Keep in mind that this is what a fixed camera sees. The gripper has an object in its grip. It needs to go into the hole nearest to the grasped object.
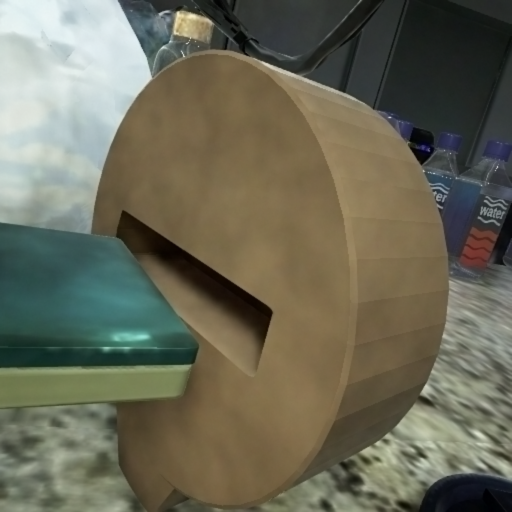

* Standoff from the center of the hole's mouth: 9.8 mm
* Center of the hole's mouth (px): [174, 277]
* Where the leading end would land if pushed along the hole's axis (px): [177, 296]

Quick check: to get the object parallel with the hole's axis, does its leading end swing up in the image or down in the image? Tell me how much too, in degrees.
8° up

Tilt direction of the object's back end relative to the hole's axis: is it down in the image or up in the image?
Up
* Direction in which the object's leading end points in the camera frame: [0.83, 0.11, 0.54]

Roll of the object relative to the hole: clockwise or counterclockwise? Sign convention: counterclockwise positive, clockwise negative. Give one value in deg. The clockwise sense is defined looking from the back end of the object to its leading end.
1
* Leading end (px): [146, 299]

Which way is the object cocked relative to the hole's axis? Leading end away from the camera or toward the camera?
Toward

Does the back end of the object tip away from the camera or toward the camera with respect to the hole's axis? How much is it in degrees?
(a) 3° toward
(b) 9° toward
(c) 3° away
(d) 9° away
d
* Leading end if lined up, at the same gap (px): [144, 279]
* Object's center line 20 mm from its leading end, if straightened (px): [73, 306]
